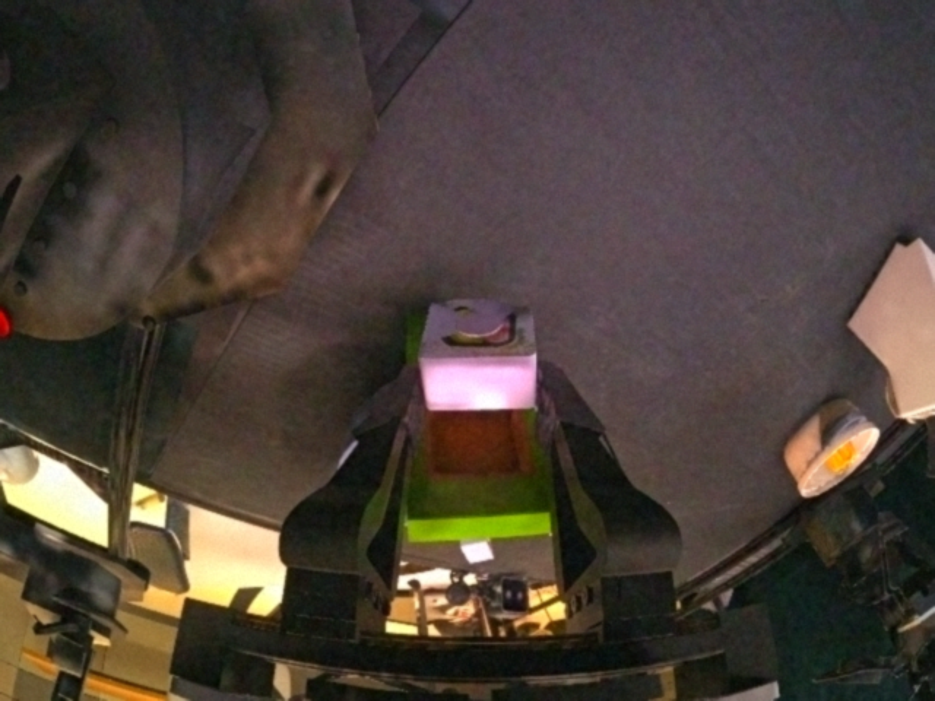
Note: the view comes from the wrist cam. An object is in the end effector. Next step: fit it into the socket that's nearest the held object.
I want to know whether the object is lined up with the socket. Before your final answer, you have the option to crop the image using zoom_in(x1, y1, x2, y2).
zoom_in(410, 300, 630, 520)
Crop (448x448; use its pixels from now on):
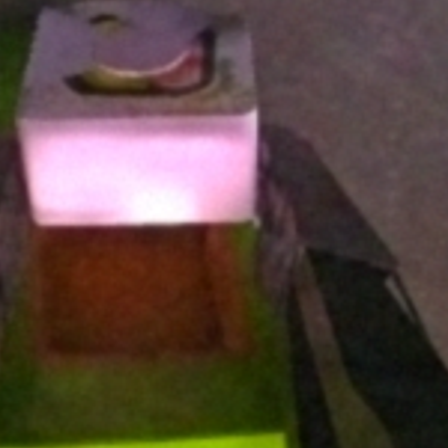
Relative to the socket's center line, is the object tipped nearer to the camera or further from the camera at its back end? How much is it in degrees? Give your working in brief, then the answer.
If it were straight, the object would be seen about 48° from end-on
It's seen about 52° from end-on
Its back end leans 52 - 48 = 4° further from the camera, so its leading end points nearer to the camera
=> further, 4°
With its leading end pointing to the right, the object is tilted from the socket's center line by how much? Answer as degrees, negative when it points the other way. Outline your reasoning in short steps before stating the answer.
Leading end at (146, 153)
20 mm back along its center line: (140, 60)
If it were straight, that would be at (157, 64)
The difference has a component of 17.9 px to the left
At about 5.97 px/mm, that's 17.9 / 5.97 = 3.0 mm
Its back end leans asin(3.0 / 20) = 9° that way, so its leading end points to the right
=> 9
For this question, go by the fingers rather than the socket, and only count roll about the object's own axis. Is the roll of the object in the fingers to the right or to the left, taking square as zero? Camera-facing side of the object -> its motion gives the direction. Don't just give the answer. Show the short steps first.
Across its leading end, its midline runs from (45, 155) to (249, 150)
Square in the fingers, that would run from (44, 159) to (249, 147)
So it's rolled about 3° to the left
=> left
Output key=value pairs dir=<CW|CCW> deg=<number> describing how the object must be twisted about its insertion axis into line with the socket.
dir=CCW deg=9
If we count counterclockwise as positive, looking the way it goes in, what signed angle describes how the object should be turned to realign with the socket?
9°
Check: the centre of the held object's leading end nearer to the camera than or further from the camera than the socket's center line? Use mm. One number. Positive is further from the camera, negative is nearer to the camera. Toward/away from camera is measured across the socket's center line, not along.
-0.1
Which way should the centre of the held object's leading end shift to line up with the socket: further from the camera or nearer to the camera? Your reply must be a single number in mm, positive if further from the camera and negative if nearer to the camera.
0.1
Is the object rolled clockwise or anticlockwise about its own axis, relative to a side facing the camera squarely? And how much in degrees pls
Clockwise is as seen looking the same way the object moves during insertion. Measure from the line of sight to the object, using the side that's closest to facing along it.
clockwise, 5°
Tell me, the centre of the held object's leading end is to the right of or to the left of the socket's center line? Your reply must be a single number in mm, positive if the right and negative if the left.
-0.7
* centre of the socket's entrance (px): (135, 272)
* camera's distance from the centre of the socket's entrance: 19.4 cm
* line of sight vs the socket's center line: 41°
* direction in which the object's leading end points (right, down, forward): [0.07, 0.82, 0.57]
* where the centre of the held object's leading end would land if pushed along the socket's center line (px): (132, 272)
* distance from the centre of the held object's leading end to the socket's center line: 0.7 mm
